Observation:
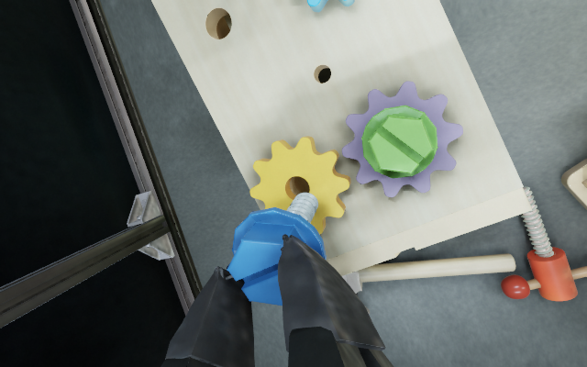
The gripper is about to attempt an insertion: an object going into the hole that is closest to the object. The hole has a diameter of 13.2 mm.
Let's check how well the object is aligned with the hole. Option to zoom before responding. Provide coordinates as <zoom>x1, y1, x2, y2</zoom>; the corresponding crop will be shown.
<zoom>260, 150, 360, 250</zoom>
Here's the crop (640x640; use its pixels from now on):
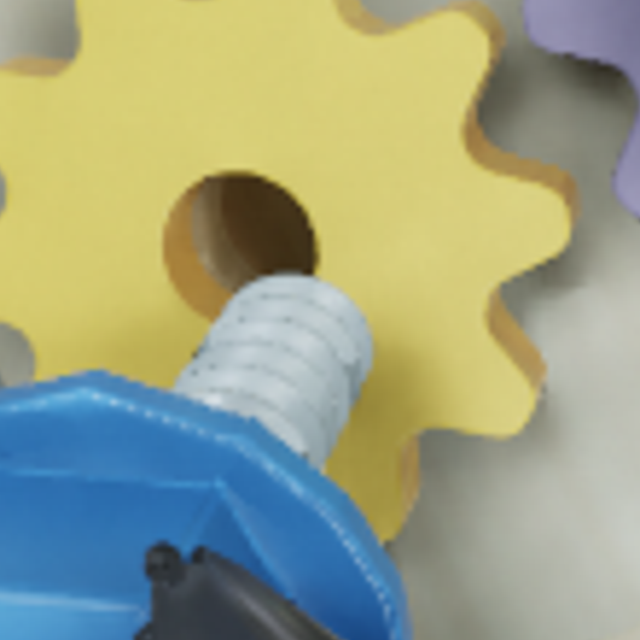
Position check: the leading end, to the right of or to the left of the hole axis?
right
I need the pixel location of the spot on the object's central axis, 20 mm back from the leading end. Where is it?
[240, 459]
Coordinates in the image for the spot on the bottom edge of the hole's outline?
[238, 330]
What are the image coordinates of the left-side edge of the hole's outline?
[161, 246]
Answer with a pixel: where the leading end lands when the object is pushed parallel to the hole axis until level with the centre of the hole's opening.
[347, 290]
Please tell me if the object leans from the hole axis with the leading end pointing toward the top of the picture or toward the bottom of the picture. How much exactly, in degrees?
8° up
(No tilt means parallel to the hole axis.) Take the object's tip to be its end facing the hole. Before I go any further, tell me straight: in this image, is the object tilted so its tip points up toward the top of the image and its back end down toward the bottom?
Yes
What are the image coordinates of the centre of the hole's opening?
[238, 251]
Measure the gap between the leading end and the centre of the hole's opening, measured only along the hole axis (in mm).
14.8
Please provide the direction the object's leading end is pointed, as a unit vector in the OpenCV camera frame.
[0.26, -0.34, 0.90]
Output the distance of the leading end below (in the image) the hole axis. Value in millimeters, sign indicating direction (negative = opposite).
2.7
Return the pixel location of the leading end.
[307, 338]
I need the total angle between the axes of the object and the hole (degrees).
8
